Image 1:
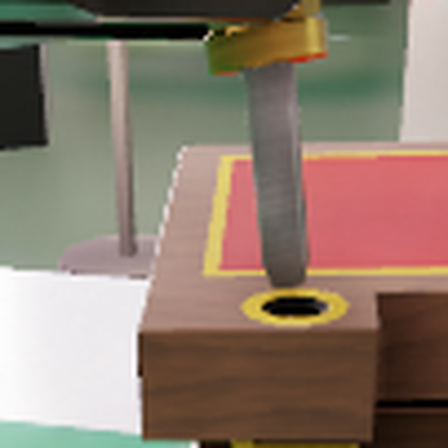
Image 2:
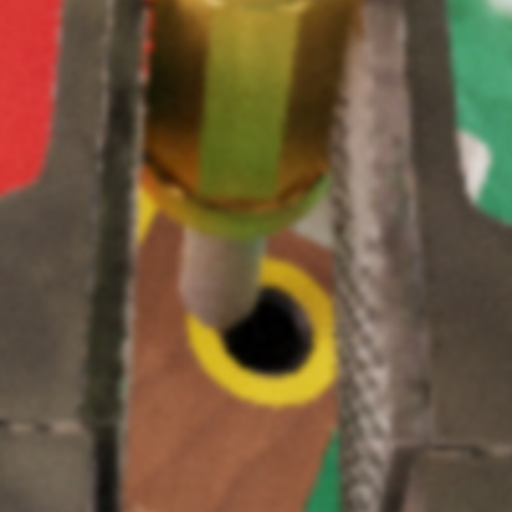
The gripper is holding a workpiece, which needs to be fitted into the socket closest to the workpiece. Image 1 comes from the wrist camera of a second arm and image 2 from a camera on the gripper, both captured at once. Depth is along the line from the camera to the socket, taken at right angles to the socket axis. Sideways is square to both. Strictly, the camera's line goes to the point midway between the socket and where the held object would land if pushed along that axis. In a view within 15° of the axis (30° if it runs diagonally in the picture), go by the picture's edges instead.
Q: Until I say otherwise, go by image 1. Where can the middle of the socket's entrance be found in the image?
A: [294, 306]

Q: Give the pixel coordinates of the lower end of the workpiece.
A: [288, 286]

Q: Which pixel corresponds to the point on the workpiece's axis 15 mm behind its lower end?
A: [276, 152]

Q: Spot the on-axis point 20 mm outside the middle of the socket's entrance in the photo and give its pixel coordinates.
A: [300, 125]

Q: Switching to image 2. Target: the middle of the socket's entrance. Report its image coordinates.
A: [266, 329]

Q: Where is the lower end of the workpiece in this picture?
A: [217, 307]

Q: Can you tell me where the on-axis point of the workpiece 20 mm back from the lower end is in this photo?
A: [230, 180]

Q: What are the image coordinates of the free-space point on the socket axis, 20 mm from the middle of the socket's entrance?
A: [350, 201]

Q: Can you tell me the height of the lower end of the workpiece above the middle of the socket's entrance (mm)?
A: 1

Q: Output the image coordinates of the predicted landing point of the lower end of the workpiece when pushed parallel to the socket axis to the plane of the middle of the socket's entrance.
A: [213, 313]

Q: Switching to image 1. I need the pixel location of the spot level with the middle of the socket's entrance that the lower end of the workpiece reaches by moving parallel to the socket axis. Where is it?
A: [288, 294]

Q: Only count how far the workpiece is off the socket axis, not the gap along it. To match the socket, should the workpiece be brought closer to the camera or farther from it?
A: Closer

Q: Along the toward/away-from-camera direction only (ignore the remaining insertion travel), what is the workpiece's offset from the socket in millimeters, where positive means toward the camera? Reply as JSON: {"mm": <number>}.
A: {"mm": -4}

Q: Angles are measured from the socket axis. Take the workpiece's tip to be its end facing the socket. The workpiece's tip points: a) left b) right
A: b

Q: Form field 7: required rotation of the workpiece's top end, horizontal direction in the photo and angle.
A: Right, 7.3°

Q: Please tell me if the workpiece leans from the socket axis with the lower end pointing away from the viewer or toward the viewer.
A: toward

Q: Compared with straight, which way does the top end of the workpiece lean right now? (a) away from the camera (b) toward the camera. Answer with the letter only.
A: a

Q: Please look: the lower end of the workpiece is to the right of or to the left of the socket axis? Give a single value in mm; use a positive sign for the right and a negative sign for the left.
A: -1

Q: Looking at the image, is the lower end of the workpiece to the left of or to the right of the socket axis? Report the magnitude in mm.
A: 1 mm left
